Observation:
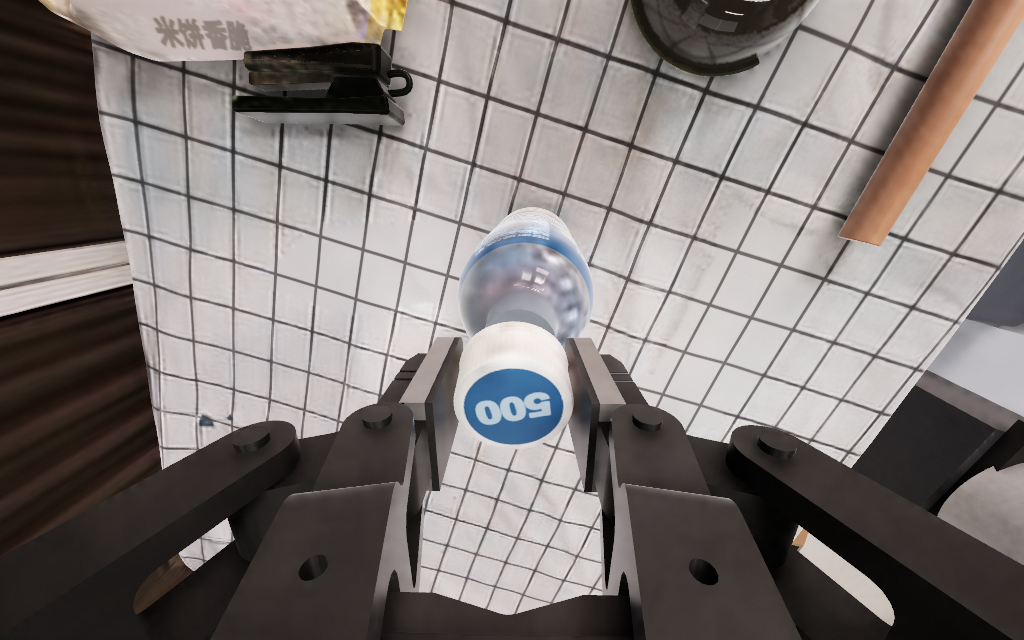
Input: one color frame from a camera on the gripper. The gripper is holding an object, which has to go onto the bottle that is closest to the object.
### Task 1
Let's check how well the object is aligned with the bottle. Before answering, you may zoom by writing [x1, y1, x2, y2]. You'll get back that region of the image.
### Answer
[430, 300, 600, 470]
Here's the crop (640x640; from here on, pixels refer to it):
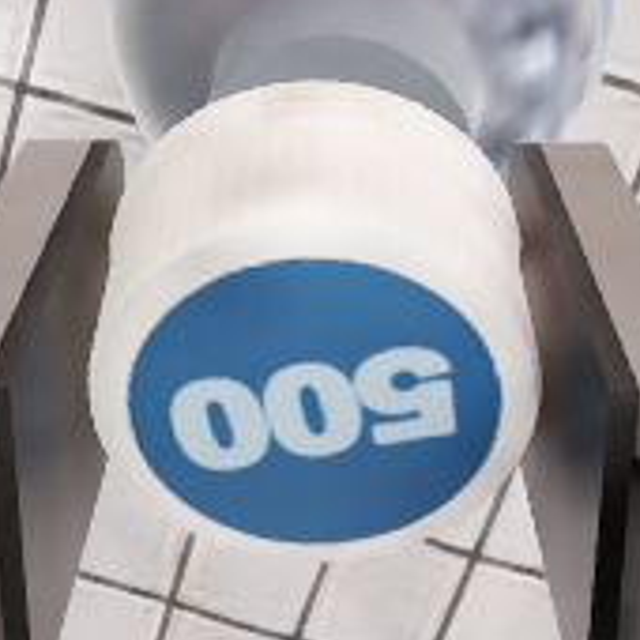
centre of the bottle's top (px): (334,167)
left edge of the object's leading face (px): (112,238)
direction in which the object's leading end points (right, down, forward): [0.01, -0.47, 0.88]
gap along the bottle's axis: 17.1 mm
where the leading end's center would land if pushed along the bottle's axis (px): (328,164)

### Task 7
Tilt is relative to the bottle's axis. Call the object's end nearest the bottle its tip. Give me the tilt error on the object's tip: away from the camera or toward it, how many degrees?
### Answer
Toward the camera, 7°

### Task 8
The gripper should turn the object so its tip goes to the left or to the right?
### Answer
So the tip goes to the right.

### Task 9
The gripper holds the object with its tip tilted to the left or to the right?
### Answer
The tip is tilted to the left.
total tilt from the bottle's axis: 8°
